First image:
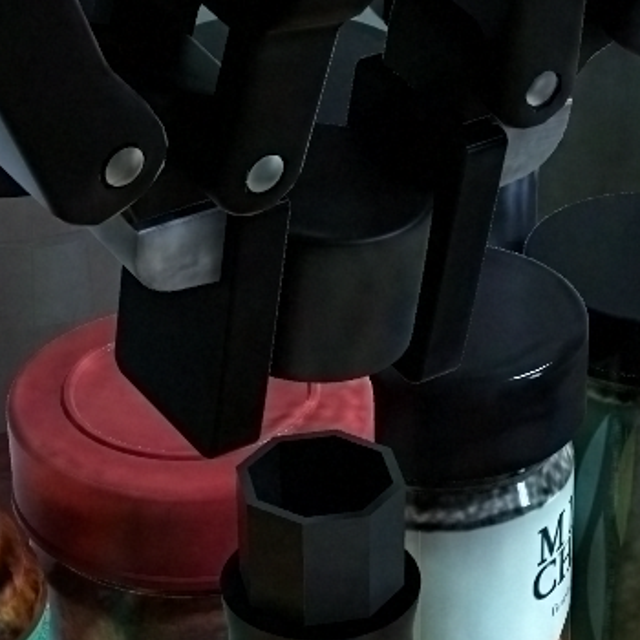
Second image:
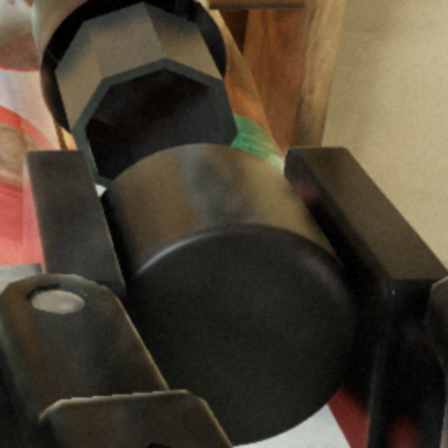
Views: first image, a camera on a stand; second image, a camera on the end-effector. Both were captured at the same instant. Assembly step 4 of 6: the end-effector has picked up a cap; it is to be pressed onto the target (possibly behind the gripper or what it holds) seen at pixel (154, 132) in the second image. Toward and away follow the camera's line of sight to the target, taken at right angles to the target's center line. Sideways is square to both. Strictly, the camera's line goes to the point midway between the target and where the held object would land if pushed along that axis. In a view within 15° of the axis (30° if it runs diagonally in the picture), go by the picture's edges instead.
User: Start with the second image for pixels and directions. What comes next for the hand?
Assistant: Swing the cap's tail end 6.8 degrees farther from the camera, pivoting on its leading end. Shift the cap 1.9 mm closer to the camera. Then push it straight on.
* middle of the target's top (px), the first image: [320, 475]
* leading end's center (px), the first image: [306, 319]
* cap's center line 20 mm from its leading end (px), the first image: [320, 180]
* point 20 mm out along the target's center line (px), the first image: [318, 339]
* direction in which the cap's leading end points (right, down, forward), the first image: [-0.16, 0.78, 0.60]
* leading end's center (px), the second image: [194, 245]
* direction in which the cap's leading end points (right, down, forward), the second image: [-0.01, -0.40, 0.92]
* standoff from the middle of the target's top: 22.1 mm
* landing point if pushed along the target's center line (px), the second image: [156, 144]
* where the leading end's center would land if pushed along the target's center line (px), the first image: [309, 469]

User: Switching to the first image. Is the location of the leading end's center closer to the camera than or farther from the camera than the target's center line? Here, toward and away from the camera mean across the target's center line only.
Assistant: farther

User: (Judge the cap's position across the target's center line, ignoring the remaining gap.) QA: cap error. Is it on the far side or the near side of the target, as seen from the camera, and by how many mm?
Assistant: Far side, 1.2 mm
